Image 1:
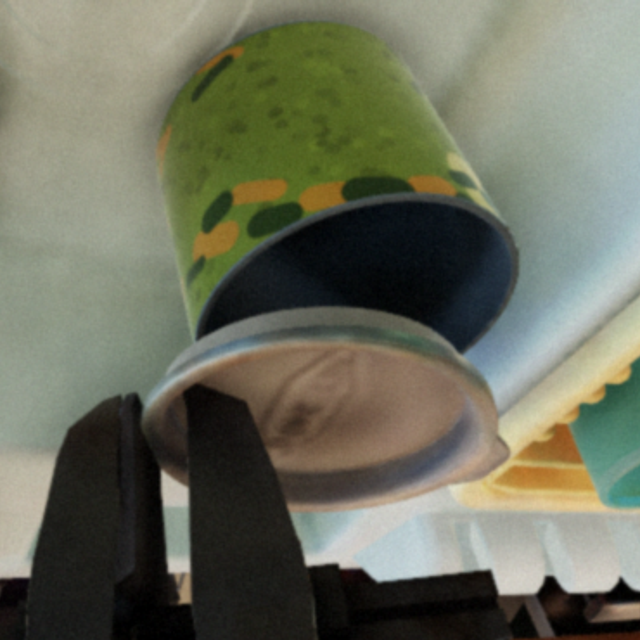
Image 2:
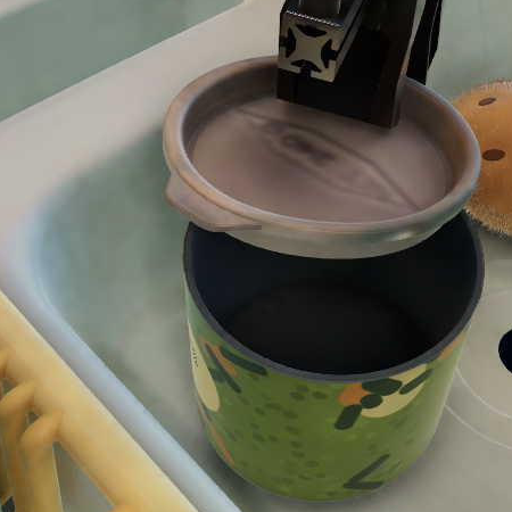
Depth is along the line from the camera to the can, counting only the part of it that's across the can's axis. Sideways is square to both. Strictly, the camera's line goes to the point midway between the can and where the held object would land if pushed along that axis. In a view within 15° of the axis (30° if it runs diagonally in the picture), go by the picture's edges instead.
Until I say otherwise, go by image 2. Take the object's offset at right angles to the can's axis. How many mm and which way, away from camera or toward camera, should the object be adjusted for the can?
12.8 mm toward the camera.
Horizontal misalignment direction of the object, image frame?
left
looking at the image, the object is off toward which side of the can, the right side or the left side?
the left side
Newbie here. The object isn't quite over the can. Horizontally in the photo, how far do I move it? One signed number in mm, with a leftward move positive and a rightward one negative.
-5.1 mm
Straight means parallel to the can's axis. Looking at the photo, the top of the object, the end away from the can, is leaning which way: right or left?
right
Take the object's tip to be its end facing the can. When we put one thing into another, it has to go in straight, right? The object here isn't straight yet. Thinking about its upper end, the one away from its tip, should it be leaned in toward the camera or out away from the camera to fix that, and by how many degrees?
In toward the camera, 11 degrees.
